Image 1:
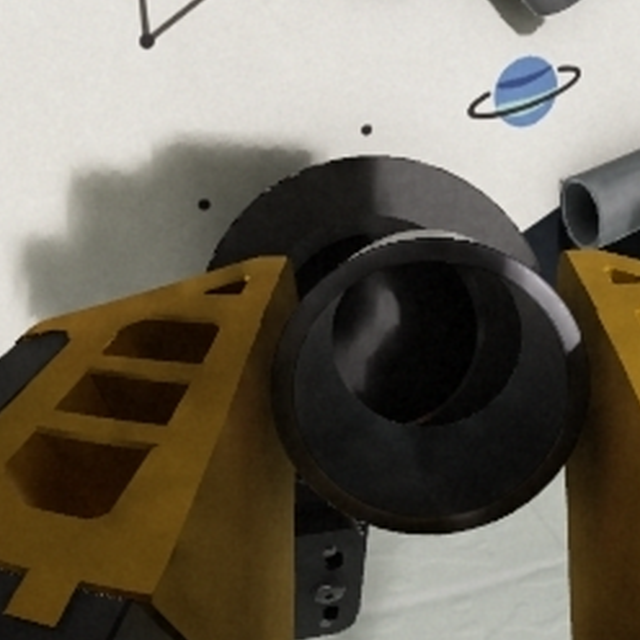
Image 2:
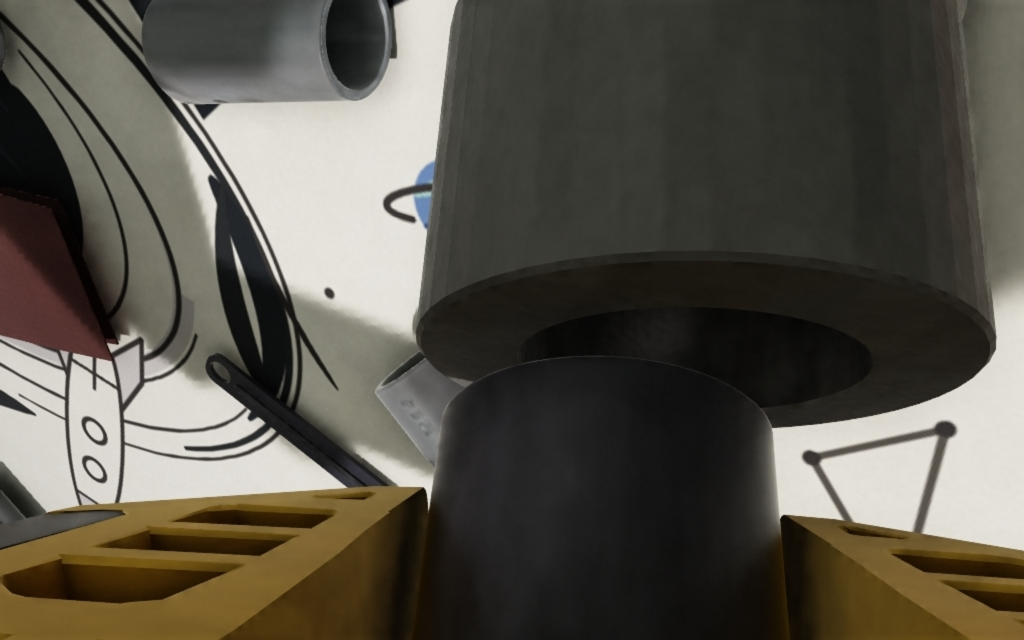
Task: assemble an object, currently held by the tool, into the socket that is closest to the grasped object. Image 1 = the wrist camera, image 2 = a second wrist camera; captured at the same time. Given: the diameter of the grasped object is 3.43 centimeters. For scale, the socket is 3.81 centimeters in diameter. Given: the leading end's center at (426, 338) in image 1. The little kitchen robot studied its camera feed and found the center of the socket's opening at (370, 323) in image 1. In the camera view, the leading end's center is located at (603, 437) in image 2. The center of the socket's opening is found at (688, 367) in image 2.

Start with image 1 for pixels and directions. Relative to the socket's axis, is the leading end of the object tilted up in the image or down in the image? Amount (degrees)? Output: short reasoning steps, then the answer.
Leading end at (426, 338)
30 mm back along its center line: (431, 384)
If it were straight, that would be at (431, 323)
The difference has a component of 59.9 px down in the image
At about 8.61 px/mm, that's 59.9 / 8.61 = 7.0 mm
Its tail end leans asin(7.0 / 30) = 13° that way, so its leading end points up in the image
Answer: Up, 13°
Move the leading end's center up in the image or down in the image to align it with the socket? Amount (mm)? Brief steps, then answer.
Leading end at (426, 338), socket at (370, 323)
Gap along the axis ≈ 9.1 mm
Pushed straight in, it lands at (425, 341)
Its miss has a component of 18.0 px down in the image
Scale that way ≈ 5.81 px/mm
Offset = 18.0 / 5.81 = 3.1 mm
Answer: Up, 3.1 mm
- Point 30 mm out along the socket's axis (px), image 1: (356, 305)
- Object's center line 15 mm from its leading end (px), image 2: (599, 579)
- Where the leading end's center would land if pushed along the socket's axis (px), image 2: (607, 354)
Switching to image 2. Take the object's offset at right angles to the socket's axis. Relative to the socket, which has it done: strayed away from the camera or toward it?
toward
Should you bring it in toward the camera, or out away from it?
Out away from it
